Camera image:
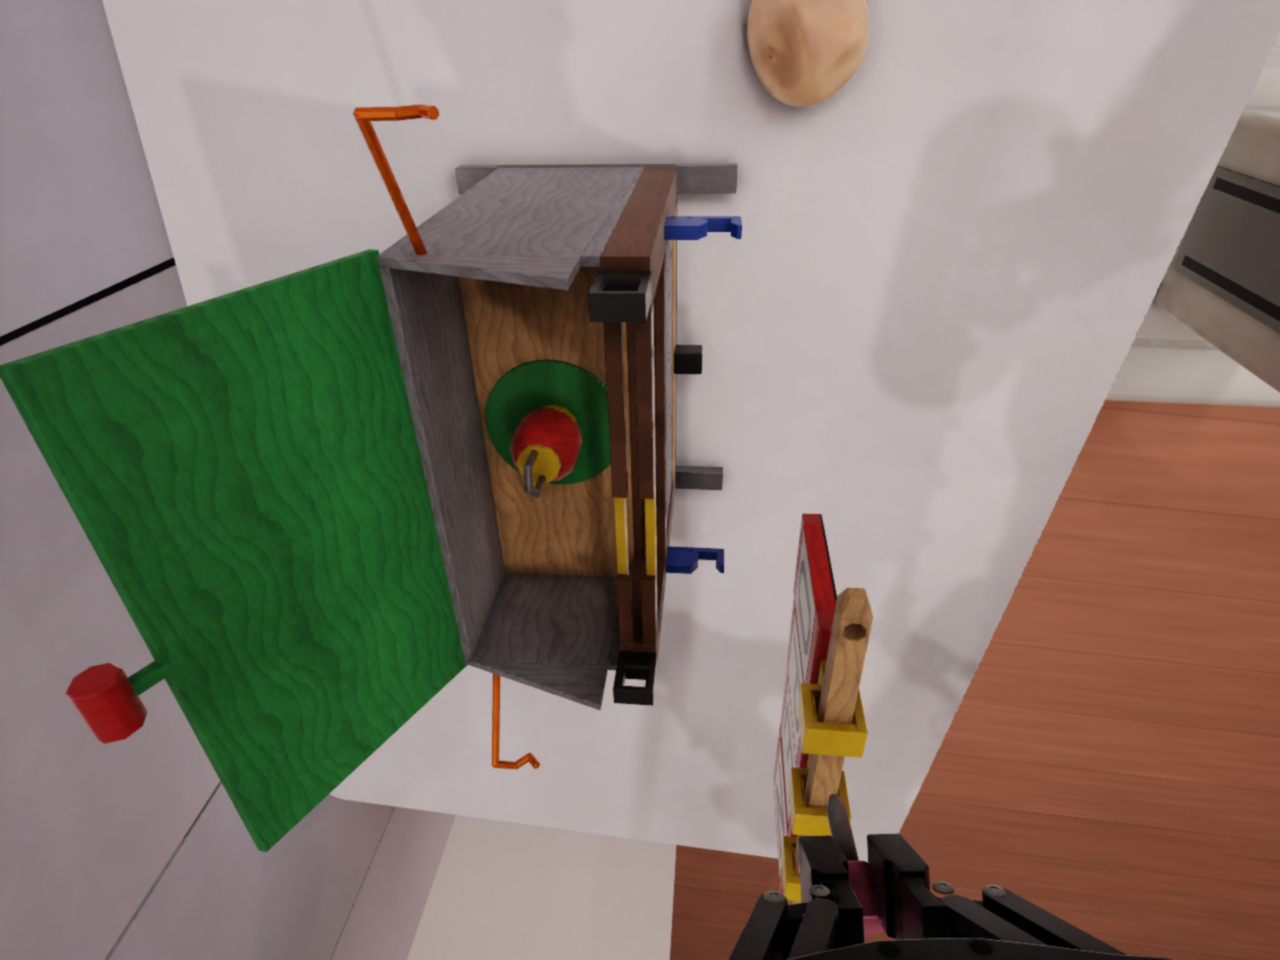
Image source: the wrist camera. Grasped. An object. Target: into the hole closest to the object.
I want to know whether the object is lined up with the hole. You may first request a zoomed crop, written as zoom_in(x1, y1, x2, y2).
zoom_in(710, 530, 1080, 900)
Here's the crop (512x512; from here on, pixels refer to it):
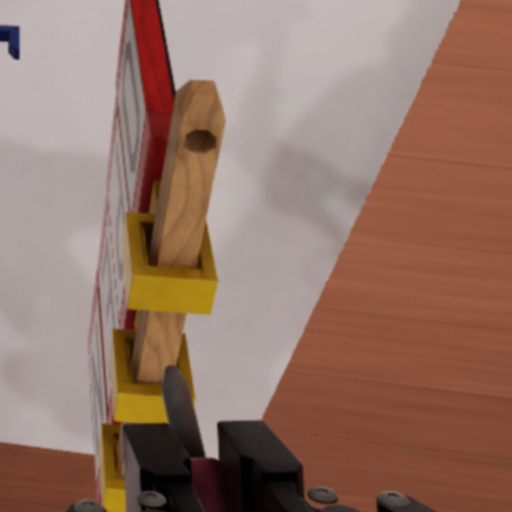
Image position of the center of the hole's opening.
(199, 141)
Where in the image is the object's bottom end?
(170, 366)
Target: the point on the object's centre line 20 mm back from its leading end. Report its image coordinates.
(194, 476)
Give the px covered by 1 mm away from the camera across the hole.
3.5
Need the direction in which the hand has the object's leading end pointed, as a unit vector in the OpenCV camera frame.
[-0.02, -0.66, 0.75]
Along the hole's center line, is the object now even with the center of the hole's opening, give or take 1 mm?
No
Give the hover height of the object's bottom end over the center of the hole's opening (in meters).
0.0353 m
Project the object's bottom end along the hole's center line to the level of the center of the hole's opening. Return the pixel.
(150, 223)
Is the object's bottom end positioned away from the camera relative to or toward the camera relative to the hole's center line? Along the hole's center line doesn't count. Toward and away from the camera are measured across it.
Away
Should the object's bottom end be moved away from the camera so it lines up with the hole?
No
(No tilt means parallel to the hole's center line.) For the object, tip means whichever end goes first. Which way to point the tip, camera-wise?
Away from the camera.
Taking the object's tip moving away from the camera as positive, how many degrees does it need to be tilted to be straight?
9°
